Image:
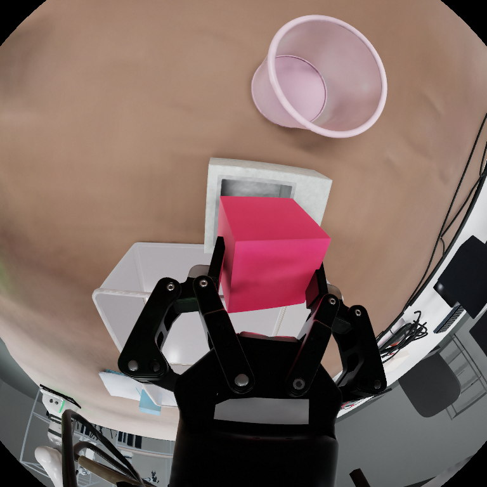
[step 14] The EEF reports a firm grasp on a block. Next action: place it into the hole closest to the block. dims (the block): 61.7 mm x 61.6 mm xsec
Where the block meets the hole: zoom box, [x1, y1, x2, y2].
[160, 150, 320, 310]
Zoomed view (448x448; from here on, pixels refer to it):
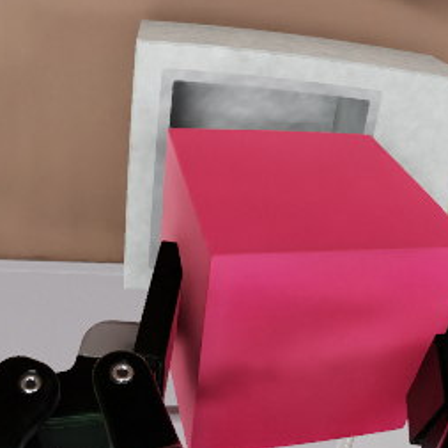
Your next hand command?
Tilt the block's tail end 4.6° left and 6.9° to the near side, pivoting on its leading end. Move the block 4.7 mm right and 3.3 mm to the near side. Then guide it straight in.
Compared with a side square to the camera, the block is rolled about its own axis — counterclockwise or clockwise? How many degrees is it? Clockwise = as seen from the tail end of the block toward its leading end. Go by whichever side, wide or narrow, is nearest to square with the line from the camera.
clockwise, 30.4°
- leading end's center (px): [260, 222]
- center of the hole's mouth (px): [261, 182]
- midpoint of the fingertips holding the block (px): [304, 273]
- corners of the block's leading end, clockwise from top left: [167, 127], [371, 133], [331, 296], [156, 305]
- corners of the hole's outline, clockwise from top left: [173, 80], [370, 100], [333, 269], [159, 260]
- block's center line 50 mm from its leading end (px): [312, 328]
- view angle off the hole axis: 24.9°
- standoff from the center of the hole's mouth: 20.0 mm
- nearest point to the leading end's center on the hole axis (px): [271, 208]
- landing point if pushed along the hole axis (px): [251, 195]
